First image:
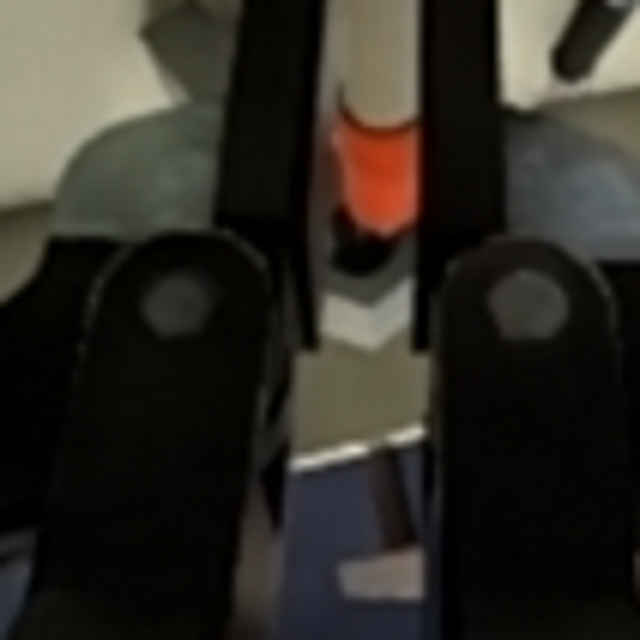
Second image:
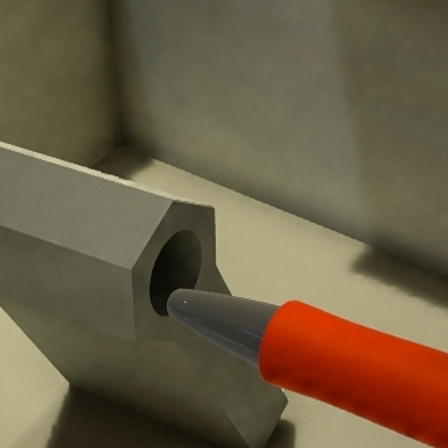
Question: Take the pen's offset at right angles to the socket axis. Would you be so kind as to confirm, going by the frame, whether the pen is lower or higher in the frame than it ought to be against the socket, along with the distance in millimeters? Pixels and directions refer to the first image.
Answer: Higher, 2.2 mm
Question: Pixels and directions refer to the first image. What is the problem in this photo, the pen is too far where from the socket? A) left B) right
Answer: B
